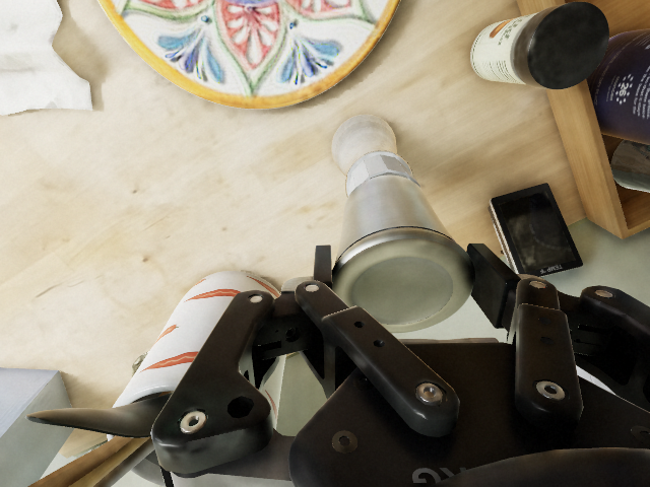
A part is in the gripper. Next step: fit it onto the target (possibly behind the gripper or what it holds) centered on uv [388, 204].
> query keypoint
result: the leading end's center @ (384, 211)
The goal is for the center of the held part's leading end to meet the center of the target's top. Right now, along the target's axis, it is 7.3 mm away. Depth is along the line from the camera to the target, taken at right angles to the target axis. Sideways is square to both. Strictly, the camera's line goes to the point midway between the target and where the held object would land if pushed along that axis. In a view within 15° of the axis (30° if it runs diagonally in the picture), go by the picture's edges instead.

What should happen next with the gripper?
Tilt the part's rear end 6° to the right and 13° nearer to the camera, pivoting on its leading end. Move the part 3.1 mm to the right. Then slide it straight on.

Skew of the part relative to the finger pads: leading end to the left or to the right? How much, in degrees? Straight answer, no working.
Right, 1°
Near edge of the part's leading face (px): (369, 178)
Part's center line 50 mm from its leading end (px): (397, 272)
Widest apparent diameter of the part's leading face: 84 px
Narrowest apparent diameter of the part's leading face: 67 px
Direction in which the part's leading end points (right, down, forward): [0.01, -0.65, 0.76]
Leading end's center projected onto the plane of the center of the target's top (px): (383, 206)
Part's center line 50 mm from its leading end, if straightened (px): (400, 250)
